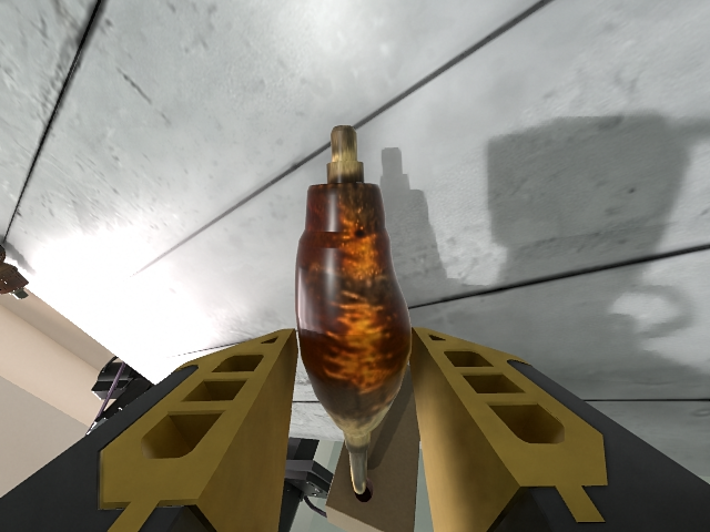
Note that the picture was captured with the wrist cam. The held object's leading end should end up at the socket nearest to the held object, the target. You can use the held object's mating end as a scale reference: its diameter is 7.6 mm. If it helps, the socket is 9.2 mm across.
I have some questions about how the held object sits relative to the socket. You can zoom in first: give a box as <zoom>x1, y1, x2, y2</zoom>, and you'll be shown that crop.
<zoom>310, 410, 430, 530</zoom>
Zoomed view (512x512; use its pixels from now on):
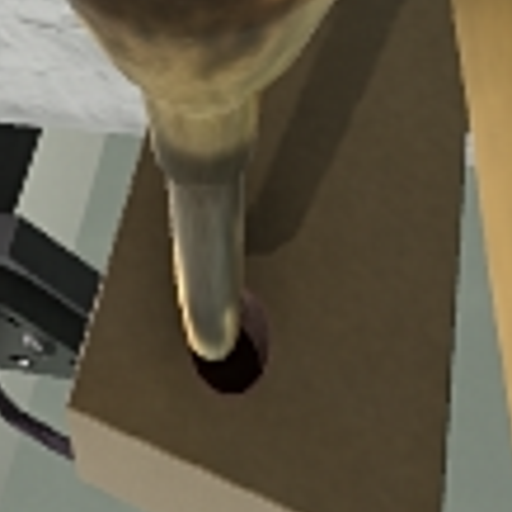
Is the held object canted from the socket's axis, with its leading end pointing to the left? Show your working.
Leading end at (213, 333)
30 mm back along its center line: (200, 129)
If it were straight, that would be at (224, 242)
The difference has a component of 22.2 px to the left
At about 10.1 px/mm, that's 22.2 / 10.1 = 2.2 mm
Its back end leans asin(2.2 / 30) = 4° that way, so its leading end points to the right
Answer: no
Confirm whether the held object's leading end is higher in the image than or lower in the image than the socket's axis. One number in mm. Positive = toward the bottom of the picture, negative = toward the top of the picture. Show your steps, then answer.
Leading end at (213, 333), socket at (229, 338)
Gap along the axis ≈ 3.3 mm
Pushed straight in, it lands at (212, 341)
Its miss has a component of 3.6 px toward the bottom of the picture
Scale that way ≈ 12.06 px/mm
Offset = 3.6 / 12.06 = 0.3 mm
Answer: 0.3
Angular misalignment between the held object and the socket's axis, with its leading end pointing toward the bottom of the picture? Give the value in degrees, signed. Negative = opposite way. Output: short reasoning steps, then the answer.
Leading end at (213, 333)
30 mm back along its center line: (200, 129)
If it were straight, that would be at (224, 242)
The difference has a component of 118.4 px toward the top of the picture
At about 12.55 px/mm, that's 118.4 / 12.55 = 9.4 mm
Its back end leans asin(9.4 / 30) = 18° that way, so its leading end points toward the bottom of the picture
Answer: 18
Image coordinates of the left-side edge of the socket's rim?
(189, 337)
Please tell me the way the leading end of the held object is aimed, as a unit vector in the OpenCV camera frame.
[0.05, 0.96, 0.28]
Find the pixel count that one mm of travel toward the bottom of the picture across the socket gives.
12.0
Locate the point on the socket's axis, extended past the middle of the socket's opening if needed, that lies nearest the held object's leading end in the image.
(230, 329)
